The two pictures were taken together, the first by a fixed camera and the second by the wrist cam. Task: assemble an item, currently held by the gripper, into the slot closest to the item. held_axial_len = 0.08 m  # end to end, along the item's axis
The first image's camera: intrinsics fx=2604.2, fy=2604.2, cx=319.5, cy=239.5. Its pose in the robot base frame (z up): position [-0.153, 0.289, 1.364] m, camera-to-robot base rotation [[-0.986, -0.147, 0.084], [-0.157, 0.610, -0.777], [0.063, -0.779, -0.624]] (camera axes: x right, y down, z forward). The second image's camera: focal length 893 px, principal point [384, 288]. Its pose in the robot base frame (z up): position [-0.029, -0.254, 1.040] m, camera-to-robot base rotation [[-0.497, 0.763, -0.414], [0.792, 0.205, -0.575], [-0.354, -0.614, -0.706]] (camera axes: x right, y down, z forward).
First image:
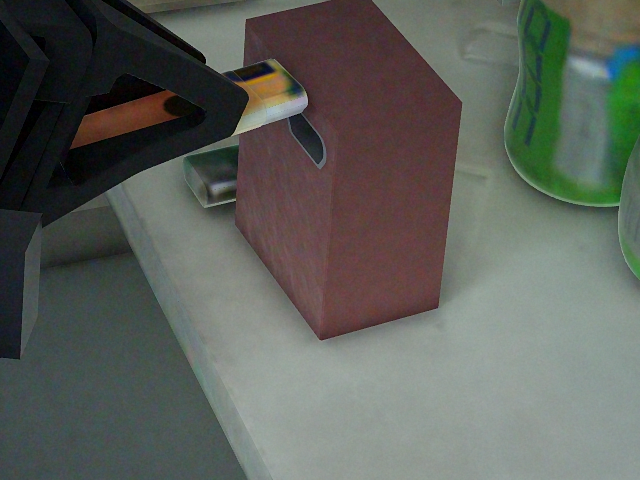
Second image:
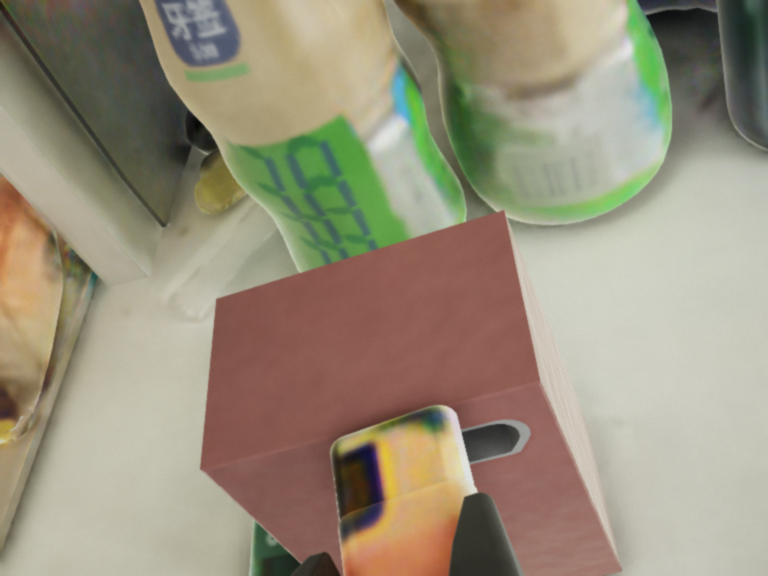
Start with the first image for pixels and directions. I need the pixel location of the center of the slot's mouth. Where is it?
[305, 134]

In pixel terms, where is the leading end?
[289, 84]

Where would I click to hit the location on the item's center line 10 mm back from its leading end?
[260, 94]

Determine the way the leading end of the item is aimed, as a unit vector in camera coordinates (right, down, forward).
[0.85, -0.30, 0.44]

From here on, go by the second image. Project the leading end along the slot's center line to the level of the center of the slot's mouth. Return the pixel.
[392, 418]

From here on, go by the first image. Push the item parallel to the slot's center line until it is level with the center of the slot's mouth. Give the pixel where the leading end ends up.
[298, 82]

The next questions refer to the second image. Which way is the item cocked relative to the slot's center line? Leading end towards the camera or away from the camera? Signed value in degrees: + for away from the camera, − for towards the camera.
1

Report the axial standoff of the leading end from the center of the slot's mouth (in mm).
3

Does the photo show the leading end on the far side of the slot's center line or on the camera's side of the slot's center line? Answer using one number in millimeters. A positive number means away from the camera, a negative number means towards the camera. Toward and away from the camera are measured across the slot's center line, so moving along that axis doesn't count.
-12

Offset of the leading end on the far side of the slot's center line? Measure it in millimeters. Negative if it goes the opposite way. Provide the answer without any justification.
-12

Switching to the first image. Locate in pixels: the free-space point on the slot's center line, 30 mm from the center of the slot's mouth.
[213, 157]

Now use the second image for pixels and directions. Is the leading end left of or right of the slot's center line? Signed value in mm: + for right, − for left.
-10

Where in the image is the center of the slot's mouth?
[456, 449]

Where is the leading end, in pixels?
[394, 432]

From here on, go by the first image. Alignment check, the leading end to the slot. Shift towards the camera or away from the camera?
Away

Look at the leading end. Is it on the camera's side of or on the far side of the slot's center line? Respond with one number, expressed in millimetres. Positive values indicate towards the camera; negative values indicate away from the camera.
4

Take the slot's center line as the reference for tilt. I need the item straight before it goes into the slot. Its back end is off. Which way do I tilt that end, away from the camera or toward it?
Away from the camera.
